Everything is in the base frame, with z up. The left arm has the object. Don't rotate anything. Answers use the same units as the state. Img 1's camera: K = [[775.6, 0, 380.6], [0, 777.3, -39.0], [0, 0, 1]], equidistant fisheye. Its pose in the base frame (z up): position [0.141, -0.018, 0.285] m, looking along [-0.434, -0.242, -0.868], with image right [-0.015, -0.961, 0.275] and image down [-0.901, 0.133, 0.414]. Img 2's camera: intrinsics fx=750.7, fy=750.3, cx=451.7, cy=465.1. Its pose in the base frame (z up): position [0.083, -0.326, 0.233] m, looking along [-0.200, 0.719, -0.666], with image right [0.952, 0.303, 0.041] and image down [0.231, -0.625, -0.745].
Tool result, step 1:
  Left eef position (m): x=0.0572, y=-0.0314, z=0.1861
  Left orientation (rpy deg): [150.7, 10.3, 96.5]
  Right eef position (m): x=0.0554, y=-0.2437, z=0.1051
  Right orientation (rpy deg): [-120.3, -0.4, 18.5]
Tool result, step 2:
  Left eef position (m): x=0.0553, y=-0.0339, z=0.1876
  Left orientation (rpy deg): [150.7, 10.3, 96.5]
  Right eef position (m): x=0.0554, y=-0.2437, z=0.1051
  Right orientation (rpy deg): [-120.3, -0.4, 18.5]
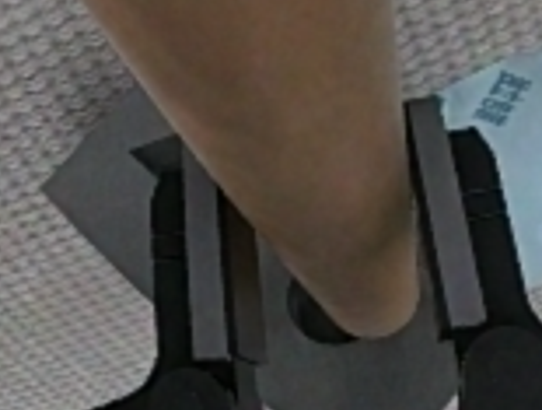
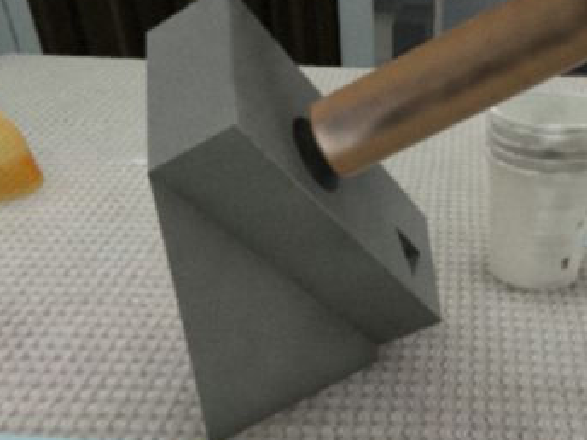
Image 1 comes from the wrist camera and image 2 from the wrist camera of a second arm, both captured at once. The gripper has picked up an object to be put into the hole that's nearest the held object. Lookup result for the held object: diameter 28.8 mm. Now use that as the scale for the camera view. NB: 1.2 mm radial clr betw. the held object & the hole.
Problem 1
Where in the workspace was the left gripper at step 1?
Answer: x=0.0572, y=-0.0314, z=0.1861
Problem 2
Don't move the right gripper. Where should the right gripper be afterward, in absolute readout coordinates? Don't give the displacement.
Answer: x=0.0554, y=-0.2437, z=0.1051
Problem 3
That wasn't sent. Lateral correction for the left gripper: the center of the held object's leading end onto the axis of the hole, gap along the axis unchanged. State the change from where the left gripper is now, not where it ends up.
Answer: x=-0.0003, y=0.0123, z=-0.0041
